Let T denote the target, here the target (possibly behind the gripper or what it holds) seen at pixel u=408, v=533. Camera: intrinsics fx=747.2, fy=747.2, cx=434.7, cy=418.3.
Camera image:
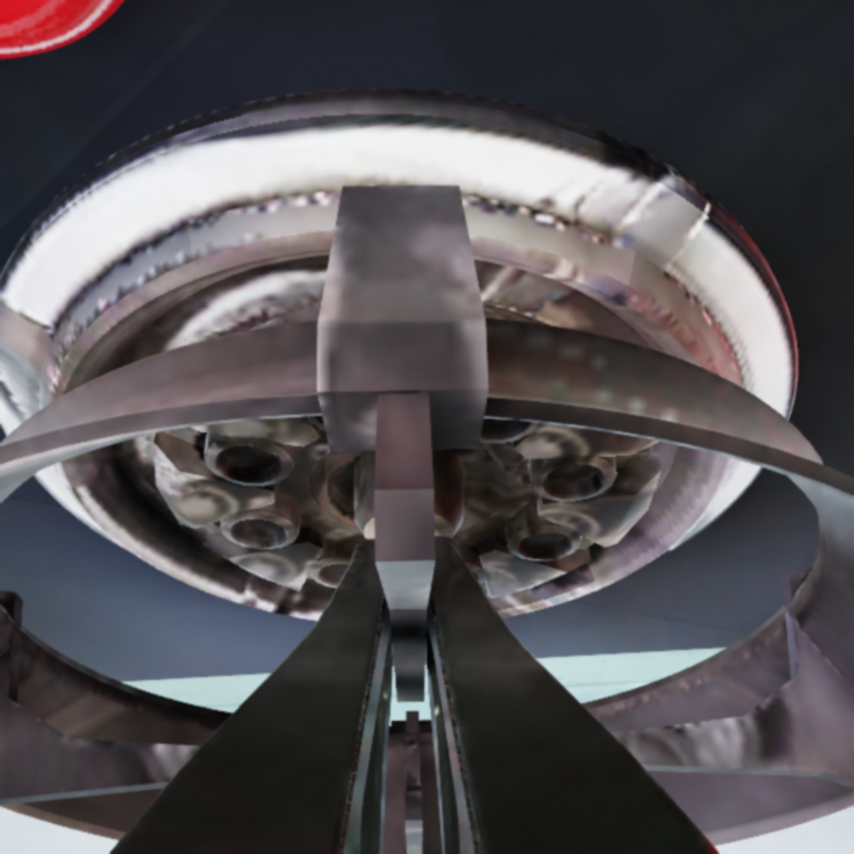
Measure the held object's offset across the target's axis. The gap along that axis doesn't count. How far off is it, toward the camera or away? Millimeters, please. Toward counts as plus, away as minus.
+7.0 mm

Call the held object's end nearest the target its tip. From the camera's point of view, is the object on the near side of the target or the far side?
The near side.

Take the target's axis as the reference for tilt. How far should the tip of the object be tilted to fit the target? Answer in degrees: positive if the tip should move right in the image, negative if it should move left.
+2°
